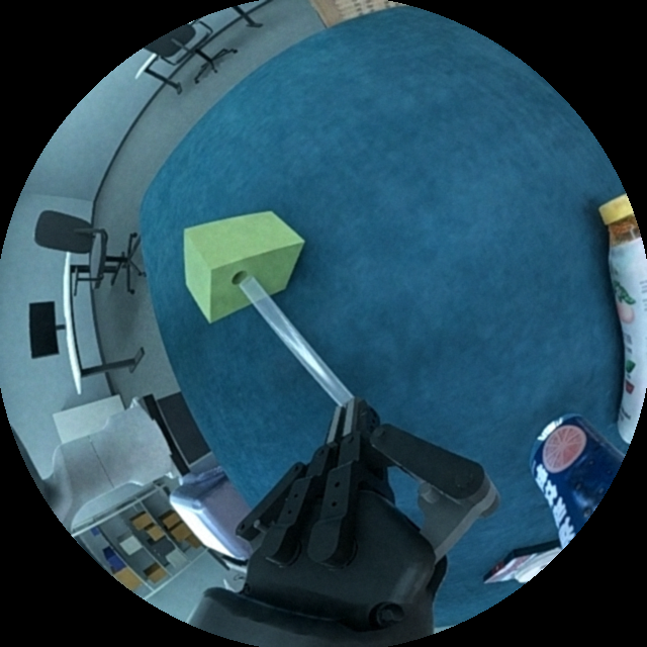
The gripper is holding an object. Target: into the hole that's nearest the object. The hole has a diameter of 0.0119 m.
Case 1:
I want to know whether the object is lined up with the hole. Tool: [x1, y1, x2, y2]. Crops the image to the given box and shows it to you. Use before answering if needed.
[200, 240, 310, 350]
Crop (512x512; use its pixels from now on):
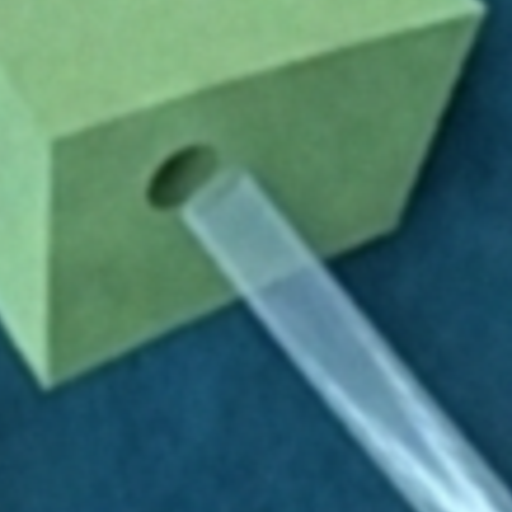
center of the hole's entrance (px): (183, 177)
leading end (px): (213, 192)
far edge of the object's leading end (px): (220, 202)
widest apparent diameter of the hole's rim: 86 px
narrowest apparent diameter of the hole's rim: 47 px
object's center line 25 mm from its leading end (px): (321, 328)
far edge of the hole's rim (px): (197, 194)
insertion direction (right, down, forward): [-0.66, -0.72, 0.20]
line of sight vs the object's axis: 71 degrees
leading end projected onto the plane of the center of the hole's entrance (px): (201, 178)
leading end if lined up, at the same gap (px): (194, 191)
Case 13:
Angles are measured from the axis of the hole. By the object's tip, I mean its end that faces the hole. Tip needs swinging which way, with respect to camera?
Away from the camera.
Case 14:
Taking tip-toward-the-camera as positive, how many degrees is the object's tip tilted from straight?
14 degrees
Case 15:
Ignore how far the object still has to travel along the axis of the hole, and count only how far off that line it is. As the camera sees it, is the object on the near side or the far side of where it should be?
the far side
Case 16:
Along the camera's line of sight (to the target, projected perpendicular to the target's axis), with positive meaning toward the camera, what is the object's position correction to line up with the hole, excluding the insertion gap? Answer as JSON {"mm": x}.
{"mm": 3.3}
